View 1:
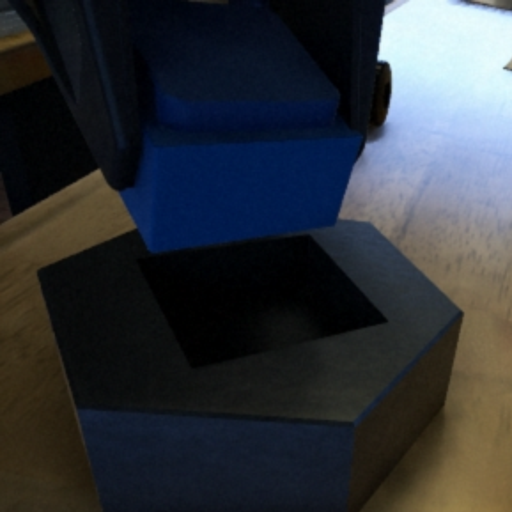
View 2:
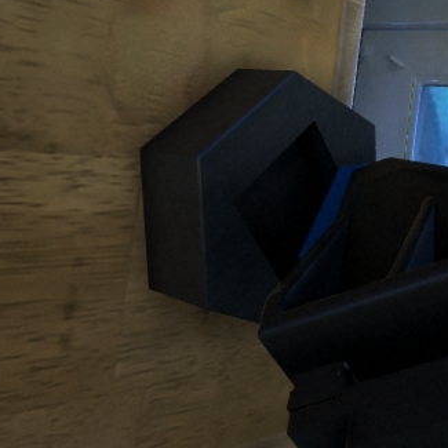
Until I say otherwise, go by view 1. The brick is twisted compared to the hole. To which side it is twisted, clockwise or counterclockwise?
Counterclockwise

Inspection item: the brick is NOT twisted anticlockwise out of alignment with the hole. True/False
False

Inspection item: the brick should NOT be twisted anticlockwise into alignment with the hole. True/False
True

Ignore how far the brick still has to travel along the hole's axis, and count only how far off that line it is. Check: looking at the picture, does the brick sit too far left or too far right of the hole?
Too far left

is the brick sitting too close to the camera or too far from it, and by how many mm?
too far from the camera, 5 mm

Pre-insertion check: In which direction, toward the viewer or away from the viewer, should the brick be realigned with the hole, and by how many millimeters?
Toward the viewer, 5 mm

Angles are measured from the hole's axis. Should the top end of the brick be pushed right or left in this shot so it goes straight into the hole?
Left.

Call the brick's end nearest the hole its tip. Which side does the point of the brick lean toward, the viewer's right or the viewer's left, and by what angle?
The viewer's left, 8°

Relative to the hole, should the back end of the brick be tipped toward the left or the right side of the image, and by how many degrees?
Toward the left side, 8 degrees

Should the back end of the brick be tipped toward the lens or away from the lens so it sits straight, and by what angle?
Away from the lens, 14°

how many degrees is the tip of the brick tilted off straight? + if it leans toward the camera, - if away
-14°

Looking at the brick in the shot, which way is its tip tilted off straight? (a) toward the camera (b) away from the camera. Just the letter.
b
